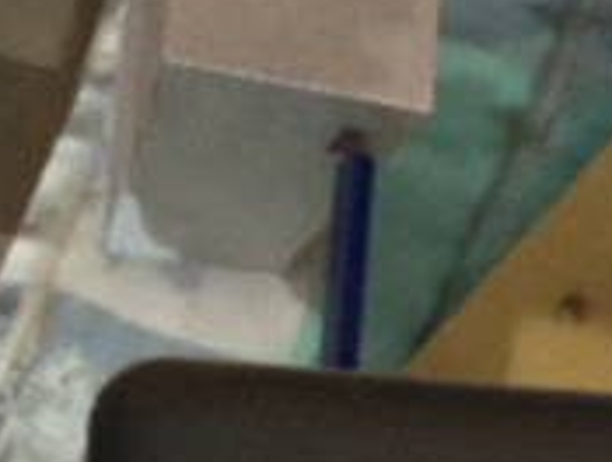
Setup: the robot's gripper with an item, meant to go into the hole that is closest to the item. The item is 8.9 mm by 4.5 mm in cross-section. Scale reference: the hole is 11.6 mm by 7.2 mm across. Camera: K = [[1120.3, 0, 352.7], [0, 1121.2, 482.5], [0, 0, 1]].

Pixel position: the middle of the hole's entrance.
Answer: [354, 142]

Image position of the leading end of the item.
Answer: [355, 159]

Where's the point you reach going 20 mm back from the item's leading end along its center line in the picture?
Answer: [345, 281]

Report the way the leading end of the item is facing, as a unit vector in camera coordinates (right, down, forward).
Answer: [0.08, -1.00, -0.05]

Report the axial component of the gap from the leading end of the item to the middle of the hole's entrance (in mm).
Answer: 1.9 mm

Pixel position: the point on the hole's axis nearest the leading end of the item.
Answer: [353, 154]

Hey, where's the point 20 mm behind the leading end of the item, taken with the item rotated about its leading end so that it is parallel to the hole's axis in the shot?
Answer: [347, 277]

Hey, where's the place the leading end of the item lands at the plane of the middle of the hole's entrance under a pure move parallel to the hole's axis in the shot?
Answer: [355, 147]

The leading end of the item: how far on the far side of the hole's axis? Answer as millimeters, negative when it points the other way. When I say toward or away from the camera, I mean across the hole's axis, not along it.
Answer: +2.0

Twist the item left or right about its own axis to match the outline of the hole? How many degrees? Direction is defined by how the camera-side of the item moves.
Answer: Hard to tell from this view: somewhere between 16° left and 15° right. I'd look again from closer, or from another side.

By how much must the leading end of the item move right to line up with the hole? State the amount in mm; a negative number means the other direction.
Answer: -0.3

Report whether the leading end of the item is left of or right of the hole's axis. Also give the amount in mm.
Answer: right, 0.3 mm

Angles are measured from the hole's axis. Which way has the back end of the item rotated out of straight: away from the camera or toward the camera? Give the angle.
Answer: Away from the camera, 8°

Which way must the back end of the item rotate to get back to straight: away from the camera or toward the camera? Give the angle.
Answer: Toward the camera, 8°

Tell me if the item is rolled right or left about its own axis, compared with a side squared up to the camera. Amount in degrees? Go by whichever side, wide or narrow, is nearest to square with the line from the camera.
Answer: Unclear from this view: probably between 0° and 31° right. A closer look or another angle would help.

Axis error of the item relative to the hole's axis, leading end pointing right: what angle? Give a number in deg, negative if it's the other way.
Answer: +1
